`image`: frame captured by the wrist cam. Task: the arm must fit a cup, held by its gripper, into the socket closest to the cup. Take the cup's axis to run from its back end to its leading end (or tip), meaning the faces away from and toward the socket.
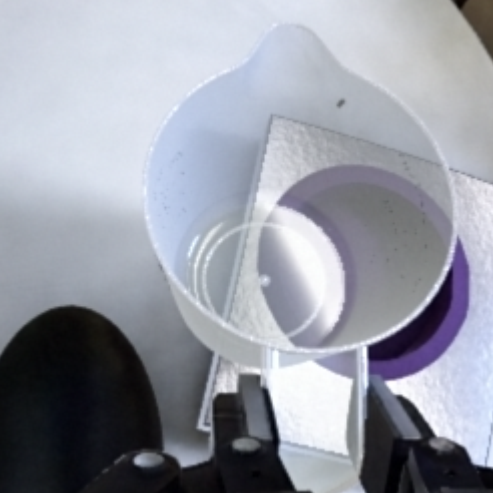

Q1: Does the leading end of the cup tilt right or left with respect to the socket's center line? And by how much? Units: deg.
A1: right, 3°
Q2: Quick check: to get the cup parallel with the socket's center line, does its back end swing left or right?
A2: right
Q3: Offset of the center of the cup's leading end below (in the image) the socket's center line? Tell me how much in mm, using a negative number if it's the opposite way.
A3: 8
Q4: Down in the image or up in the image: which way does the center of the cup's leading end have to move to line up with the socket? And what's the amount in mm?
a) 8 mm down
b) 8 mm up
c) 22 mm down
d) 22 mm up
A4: b
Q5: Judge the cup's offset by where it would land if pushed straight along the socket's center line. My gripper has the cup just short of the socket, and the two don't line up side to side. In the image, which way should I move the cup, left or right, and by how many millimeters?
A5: Right, 44 mm
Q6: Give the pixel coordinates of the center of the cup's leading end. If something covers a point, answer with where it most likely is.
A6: (263, 281)
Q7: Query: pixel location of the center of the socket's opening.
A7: (369, 268)
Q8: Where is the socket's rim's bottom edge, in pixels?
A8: (374, 362)
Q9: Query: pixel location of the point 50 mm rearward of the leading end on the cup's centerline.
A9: (284, 237)
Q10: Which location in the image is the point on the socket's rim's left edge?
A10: (277, 265)
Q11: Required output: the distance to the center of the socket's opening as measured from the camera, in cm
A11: 26.3 cm
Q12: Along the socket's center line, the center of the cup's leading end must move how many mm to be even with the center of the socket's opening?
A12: 4 mm
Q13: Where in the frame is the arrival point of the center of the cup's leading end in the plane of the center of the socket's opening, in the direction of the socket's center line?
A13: (262, 284)
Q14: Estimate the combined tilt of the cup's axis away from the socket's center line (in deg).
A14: 3°
